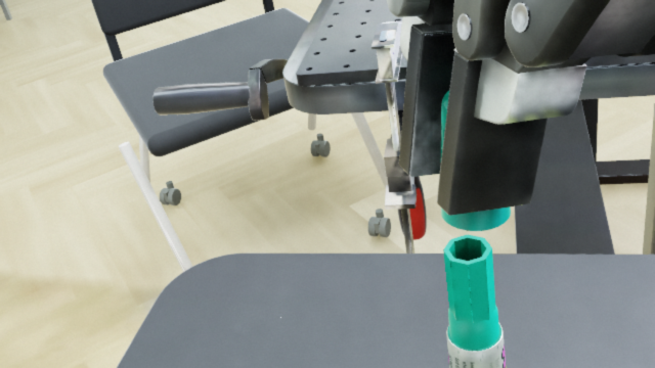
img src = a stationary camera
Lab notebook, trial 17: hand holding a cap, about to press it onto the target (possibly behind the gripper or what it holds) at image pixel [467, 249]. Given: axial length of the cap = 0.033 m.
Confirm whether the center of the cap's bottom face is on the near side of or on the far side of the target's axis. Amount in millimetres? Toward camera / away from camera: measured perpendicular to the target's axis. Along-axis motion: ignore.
7.0 mm to the near side

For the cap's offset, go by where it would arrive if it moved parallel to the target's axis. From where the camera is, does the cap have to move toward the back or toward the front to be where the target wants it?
back

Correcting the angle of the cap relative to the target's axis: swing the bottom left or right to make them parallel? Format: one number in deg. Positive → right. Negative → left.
3

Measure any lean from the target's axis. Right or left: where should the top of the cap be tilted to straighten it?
left

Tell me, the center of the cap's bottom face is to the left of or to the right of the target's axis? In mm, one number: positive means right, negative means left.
2.6

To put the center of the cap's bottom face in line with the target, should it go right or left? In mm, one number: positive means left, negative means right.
2.6

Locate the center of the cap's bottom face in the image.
(474, 212)

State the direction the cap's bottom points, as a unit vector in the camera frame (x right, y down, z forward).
[0.11, 0.86, 0.49]

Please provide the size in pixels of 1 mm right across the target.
3.7

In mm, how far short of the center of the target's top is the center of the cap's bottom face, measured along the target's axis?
17.1 mm

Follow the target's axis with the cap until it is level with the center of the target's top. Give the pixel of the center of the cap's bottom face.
(478, 265)

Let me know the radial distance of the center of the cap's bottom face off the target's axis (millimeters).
7.5

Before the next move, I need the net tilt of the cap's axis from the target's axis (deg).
4
